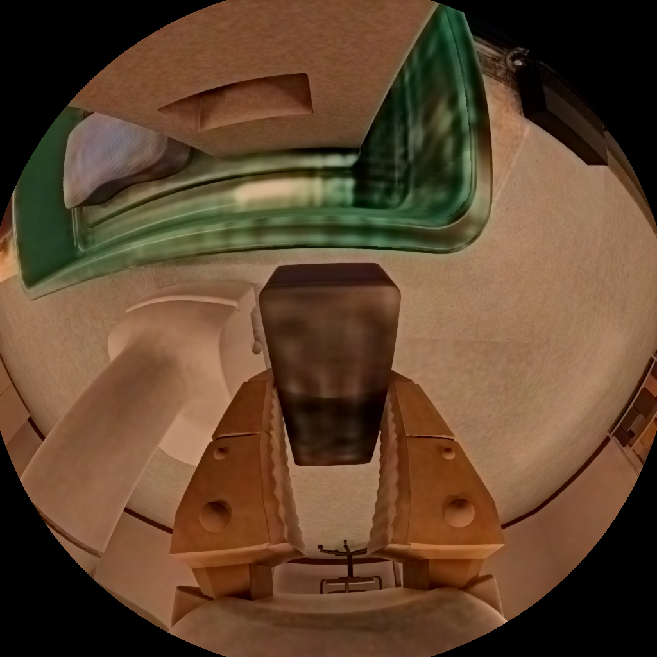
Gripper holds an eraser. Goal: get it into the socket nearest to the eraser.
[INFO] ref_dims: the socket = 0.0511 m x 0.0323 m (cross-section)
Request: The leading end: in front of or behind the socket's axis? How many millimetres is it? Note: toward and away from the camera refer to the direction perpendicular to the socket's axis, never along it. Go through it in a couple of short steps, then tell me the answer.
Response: Leading end at [328, 272], socket at [239, 105]
Gap along the axis ≈ 68.1 mm
Pushed straight in, it lands at [328, 106]
Its miss has a component of 3.6 px away from the viewer
Scale that way ≈ 1.15 px/mm
Offset = 3.6 / 1.15 = 3.1 mm
Answer: Behind, 3.1 mm

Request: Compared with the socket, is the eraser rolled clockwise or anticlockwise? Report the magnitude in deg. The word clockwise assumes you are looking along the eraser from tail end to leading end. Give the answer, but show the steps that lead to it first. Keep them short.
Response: Across its leading end, its midline runs from [268, 275] to [388, 272]
Matched to the socket, that would run from [268, 275] to [389, 272]
So it's rolled about 1° clockwise
Answer: Clockwise, 1°

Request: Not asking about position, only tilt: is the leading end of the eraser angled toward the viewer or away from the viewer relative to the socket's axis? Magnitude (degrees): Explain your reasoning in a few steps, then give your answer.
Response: If it were straight, the eraser would be seen about 102° from end-on
It's seen about 107° from end-on
Its tail end leans 107 - 102 = 5° away from the viewer, so its leading end points toward the viewer
Answer: Toward, 5°

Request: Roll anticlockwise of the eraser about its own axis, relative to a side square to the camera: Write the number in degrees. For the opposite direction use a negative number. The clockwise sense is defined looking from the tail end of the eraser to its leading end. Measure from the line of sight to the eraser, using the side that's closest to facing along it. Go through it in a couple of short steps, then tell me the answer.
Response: Across its leading end, its midline runs from [268, 275] to [388, 272]
Square to the camera, that would run from [268, 275] to [389, 272]
So it's rolled about 1° clockwise
Answer: -1

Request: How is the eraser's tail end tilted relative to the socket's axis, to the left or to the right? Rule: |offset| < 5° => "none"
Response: none

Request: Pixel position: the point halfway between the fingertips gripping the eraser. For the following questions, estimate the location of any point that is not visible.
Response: [330, 380]

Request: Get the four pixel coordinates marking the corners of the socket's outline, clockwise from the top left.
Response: [155, 109], [307, 72], [313, 113], [198, 132]

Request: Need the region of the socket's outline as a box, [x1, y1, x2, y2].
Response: [155, 72, 313, 132]

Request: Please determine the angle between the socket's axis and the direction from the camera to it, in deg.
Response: 61°

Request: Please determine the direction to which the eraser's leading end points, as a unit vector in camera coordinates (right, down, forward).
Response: [-0.02, -0.86, -0.51]

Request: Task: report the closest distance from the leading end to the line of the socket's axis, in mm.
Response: 32.8 mm
